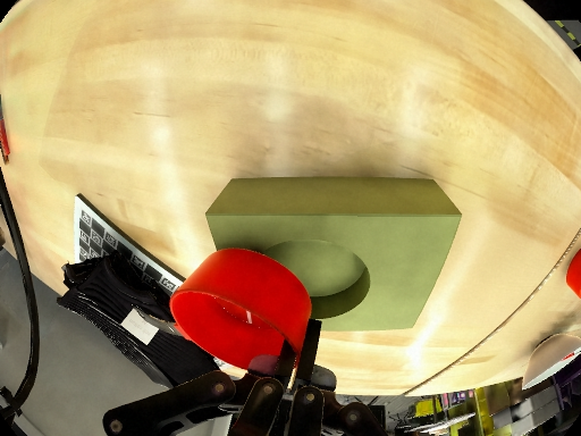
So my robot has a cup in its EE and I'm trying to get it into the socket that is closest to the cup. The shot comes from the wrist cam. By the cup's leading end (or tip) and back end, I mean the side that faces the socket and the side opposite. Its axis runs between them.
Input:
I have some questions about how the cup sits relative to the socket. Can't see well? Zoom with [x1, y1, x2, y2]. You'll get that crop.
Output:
[80, 116, 400, 436]
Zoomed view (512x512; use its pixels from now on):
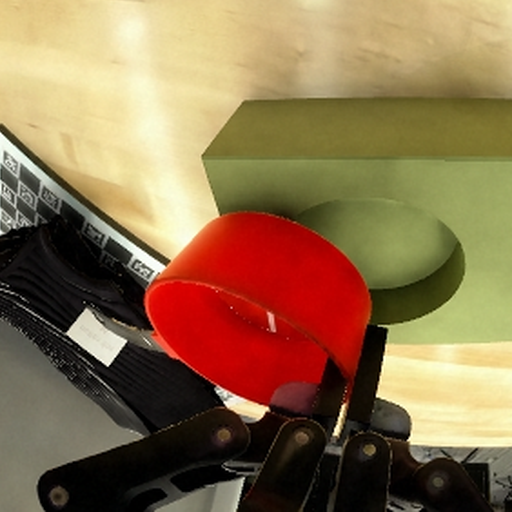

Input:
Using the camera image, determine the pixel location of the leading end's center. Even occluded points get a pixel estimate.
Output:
(280, 284)

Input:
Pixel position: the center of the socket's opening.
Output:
(367, 273)

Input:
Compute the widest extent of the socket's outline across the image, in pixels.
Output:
193

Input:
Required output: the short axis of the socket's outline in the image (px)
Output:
127

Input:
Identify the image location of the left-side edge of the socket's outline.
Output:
(272, 254)

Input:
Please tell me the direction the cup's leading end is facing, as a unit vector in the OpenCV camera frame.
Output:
[0.27, -0.49, 0.83]

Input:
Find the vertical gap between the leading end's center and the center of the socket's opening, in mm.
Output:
8.1

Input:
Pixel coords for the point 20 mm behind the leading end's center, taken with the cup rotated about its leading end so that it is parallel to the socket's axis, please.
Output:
(267, 328)

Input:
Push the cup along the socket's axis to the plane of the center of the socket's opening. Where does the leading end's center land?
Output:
(284, 268)

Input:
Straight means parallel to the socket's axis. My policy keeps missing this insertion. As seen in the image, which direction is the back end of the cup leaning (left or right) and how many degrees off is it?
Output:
Left, 9 degrees

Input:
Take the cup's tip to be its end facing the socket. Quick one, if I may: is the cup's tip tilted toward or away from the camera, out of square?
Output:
Away

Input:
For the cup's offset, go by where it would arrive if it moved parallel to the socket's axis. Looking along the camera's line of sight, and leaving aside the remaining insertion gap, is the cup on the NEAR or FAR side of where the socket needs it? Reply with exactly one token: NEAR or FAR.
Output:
FAR

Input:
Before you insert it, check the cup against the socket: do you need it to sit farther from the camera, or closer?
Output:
Closer

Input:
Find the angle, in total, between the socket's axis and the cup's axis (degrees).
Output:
9
